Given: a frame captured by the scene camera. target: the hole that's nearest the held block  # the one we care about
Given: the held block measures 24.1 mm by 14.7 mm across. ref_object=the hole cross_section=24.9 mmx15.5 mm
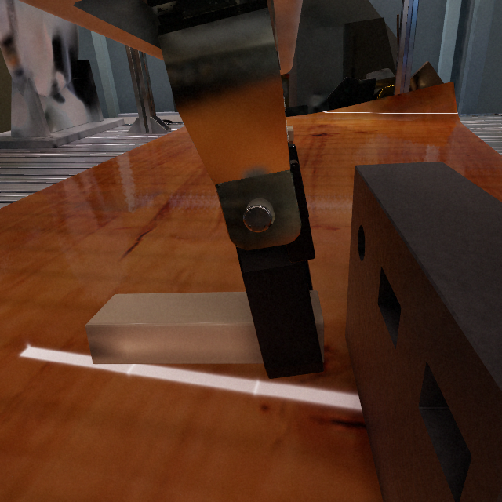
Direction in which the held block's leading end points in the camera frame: [1.00, -0.03, -0.09]
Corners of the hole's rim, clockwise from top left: (381, 265), (401, 307), (395, 350), (377, 303)
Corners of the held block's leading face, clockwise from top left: (317, 289), (324, 322), (324, 364), (317, 326)
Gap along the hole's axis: 21 mm

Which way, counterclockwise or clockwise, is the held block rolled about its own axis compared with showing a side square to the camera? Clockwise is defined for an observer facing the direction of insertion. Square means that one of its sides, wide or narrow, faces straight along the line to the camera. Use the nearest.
Clockwise
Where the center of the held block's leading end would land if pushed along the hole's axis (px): (386, 323)
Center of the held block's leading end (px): (320, 324)
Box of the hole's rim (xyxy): [377, 265, 401, 350]
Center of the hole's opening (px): (388, 305)

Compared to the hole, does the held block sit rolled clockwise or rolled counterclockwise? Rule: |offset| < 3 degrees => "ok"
Counterclockwise
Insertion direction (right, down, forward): [1.00, -0.03, -0.08]
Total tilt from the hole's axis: 0 degrees
